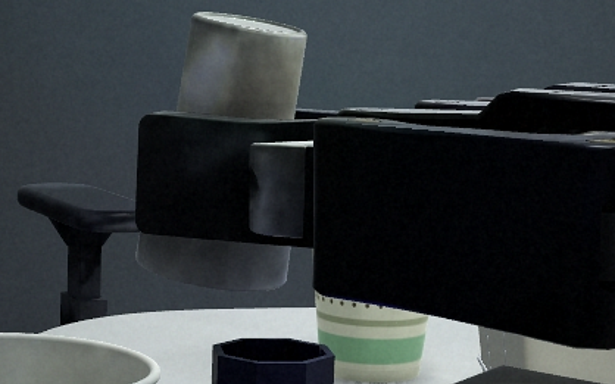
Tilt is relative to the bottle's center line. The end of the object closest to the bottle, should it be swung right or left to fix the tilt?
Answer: It should be swung right.
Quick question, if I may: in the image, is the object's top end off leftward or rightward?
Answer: It is off 7° rightward.
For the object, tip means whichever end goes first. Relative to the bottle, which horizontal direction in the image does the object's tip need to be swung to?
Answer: Right
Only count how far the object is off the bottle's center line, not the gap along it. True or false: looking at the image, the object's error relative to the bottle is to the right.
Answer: False
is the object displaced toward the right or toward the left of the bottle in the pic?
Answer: toward the left
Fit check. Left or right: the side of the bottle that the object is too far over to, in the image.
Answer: Left
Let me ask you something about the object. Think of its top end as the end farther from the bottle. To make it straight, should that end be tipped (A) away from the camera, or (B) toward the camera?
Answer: A
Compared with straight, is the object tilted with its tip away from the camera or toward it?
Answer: It's tilted with its tip away from the camera.
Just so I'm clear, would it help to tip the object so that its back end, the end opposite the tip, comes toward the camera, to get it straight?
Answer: No
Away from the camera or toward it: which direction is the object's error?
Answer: Away from the camera.
